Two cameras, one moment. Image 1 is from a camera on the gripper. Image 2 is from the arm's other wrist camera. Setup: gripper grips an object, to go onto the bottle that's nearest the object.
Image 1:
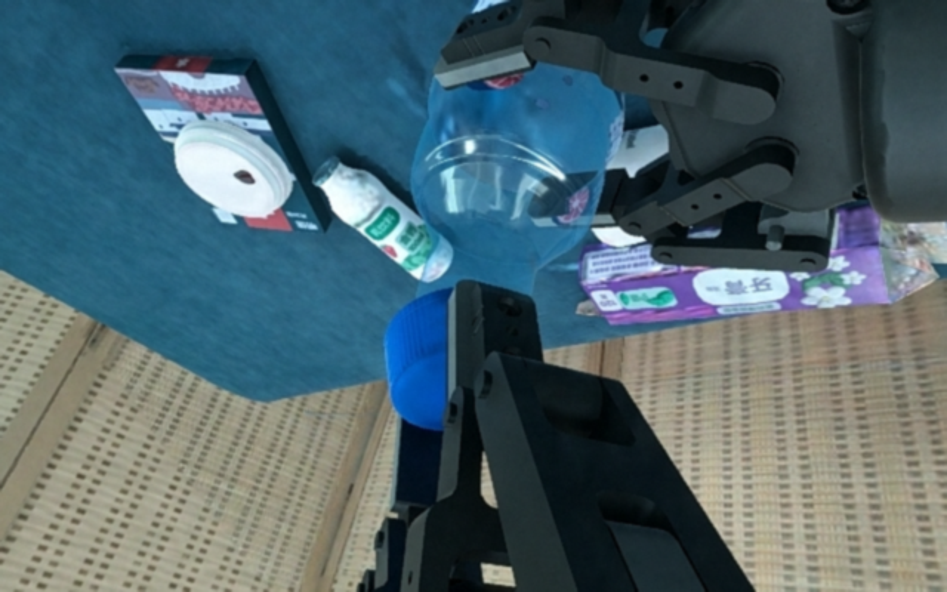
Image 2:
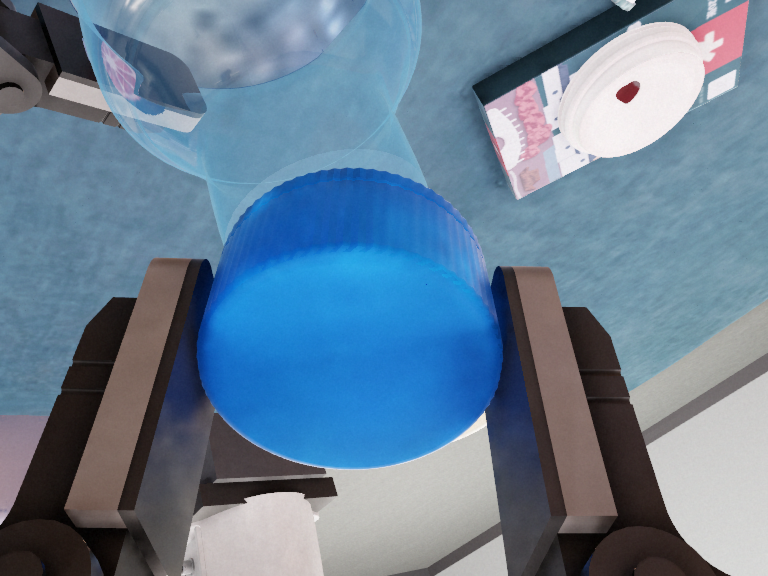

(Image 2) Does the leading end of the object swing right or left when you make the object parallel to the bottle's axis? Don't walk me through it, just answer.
left
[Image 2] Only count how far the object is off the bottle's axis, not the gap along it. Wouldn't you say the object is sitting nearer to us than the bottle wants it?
No
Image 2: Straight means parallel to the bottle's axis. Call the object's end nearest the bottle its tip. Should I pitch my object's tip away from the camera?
No.
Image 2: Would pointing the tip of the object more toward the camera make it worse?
No
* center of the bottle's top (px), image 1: (469, 309)
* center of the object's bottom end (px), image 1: (454, 335)
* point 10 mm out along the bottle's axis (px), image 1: (462, 337)
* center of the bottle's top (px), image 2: (331, 229)
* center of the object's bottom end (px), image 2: (353, 285)
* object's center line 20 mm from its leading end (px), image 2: (350, 377)
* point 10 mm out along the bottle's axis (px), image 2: (349, 278)
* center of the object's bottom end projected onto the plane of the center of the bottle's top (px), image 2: (335, 237)
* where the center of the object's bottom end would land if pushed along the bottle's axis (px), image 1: (462, 307)
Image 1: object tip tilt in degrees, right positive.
-21
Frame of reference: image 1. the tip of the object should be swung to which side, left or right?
right
